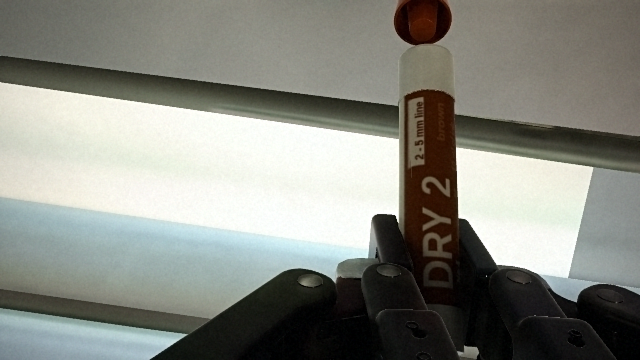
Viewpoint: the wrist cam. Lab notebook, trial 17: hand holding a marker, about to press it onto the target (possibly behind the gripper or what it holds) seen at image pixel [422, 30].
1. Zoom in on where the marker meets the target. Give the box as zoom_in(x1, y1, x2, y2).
zoom_in(340, 0, 510, 170)
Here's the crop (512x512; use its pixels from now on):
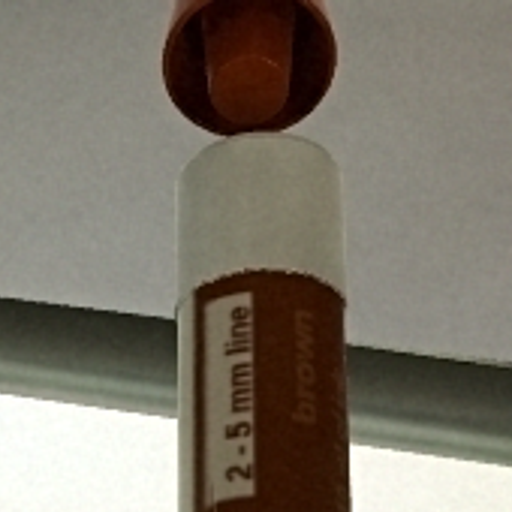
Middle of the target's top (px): [249, 91]
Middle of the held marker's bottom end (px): [257, 178]
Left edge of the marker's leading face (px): [174, 183]
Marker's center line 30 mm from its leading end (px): [263, 429]
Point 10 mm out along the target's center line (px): [250, 144]
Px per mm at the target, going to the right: 9.5
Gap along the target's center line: 0.62 cm
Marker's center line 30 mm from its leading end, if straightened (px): [263, 359]
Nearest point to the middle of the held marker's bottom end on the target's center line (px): [250, 123]
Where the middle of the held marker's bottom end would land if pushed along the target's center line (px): [257, 146]
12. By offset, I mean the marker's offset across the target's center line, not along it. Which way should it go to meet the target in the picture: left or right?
Left
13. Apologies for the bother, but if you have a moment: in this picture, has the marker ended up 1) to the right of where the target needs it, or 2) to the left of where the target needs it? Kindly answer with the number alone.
1
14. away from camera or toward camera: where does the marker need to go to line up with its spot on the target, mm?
toward camera, 6.8 mm
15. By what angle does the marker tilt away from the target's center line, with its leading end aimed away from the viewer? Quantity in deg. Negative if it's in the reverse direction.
-21
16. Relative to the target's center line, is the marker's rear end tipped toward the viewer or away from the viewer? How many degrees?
Away, 21 deg
